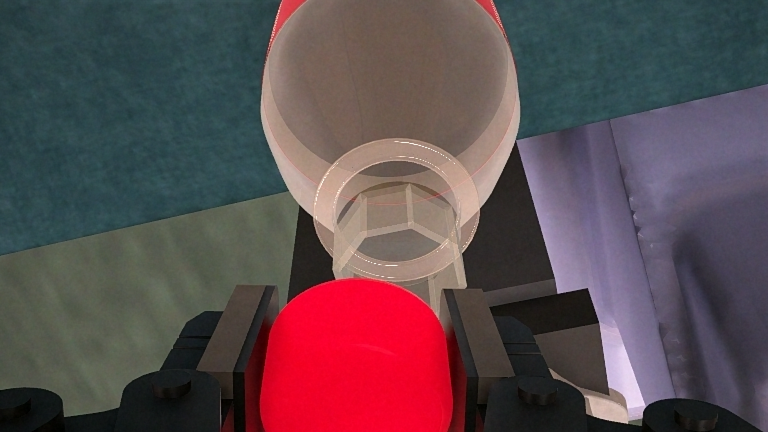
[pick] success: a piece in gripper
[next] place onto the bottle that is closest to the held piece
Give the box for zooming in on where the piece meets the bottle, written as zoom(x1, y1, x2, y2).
zoom(190, 112, 510, 432)
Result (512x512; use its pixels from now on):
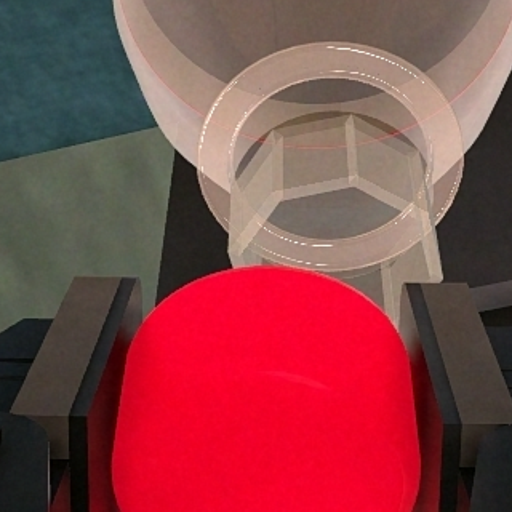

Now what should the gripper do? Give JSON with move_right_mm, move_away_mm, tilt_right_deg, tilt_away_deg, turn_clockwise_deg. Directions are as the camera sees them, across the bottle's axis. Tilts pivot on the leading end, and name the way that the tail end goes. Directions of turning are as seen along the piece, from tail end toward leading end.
{"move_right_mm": 7.4, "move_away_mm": -2.8, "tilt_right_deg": 0, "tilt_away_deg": -1, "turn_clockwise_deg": 0}

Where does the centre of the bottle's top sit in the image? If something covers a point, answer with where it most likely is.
(336, 265)

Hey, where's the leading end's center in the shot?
(267, 371)

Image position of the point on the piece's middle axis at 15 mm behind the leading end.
(266, 476)

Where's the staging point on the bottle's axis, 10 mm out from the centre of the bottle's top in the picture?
(338, 321)

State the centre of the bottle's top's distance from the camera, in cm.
16.3 cm

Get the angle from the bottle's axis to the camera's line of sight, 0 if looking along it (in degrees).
36°

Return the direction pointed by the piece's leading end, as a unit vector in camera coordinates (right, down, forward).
[-0.01, -0.55, 0.84]

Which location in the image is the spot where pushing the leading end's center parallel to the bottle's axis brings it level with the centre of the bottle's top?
(269, 286)

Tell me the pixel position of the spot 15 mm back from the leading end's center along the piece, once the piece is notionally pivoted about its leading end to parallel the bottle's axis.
(265, 475)

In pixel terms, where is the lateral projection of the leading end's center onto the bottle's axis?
(339, 350)

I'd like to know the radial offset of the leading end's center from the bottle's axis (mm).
7.9 mm

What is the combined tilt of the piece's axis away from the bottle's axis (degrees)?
1°
